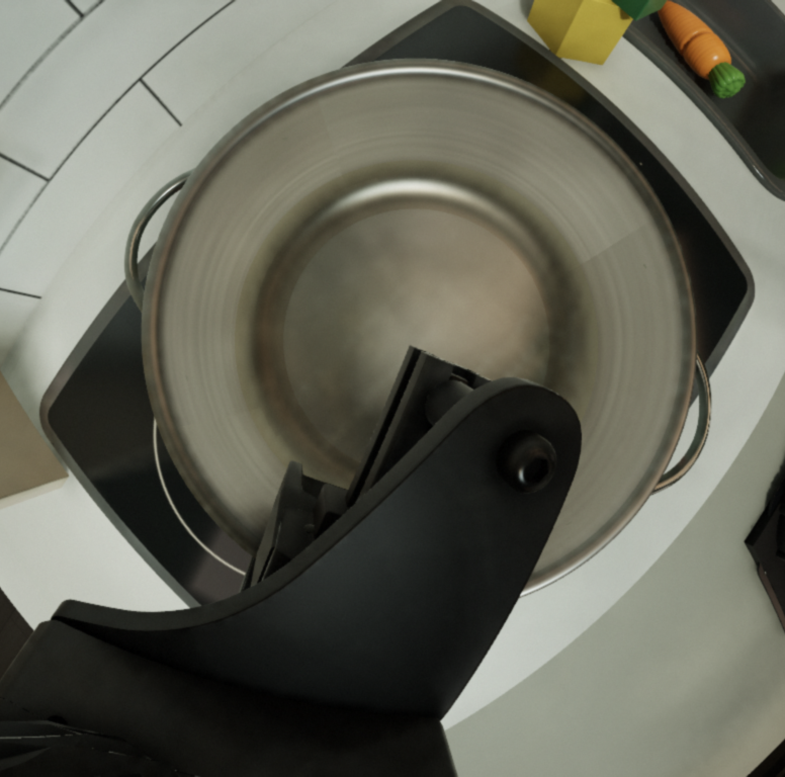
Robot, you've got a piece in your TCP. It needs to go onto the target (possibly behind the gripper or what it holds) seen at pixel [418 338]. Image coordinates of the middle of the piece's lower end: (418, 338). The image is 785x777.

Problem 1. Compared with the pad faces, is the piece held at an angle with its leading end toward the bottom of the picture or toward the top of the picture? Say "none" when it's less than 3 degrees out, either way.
down
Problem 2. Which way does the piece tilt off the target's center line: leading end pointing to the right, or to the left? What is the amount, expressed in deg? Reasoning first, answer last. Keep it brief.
Leading end at (418, 338)
50 mm back along its center line: (432, 312)
If it were straight, that would be at (440, 317)
The difference has a component of 8.2 px to the left
At about 5.25 px/mm, that's 8.2 / 5.25 = 1.6 mm
Its back end leans asin(1.6 / 50) = 2° that way, so its leading end points to the right
Final answer: right, 2 degrees
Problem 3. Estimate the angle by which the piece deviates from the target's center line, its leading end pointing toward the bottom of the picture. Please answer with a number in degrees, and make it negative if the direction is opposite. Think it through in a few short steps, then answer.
Leading end at (418, 338)
50 mm back along its center line: (432, 312)
If it were straight, that would be at (440, 317)
The difference has a component of 4.8 px toward the top of the picture
At about 5.28 px/mm, that's 4.8 / 5.28 = 0.9 mm
Its back end leans asin(0.9 / 50) = 1° that way, so its leading end points toward the bottom of the picture
Final answer: +1
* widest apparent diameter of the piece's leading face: 305 px
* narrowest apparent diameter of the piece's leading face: 299 px
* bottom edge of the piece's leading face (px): (415, 495)
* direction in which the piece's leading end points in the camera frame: [0.16, -0.02, 0.99]
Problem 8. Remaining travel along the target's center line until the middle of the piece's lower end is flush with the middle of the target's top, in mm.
Unclear when looking along the axis: probably 1 to 16 mm. A look from the side would settle it.
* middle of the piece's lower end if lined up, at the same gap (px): (421, 336)
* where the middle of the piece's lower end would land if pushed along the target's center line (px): (416, 340)
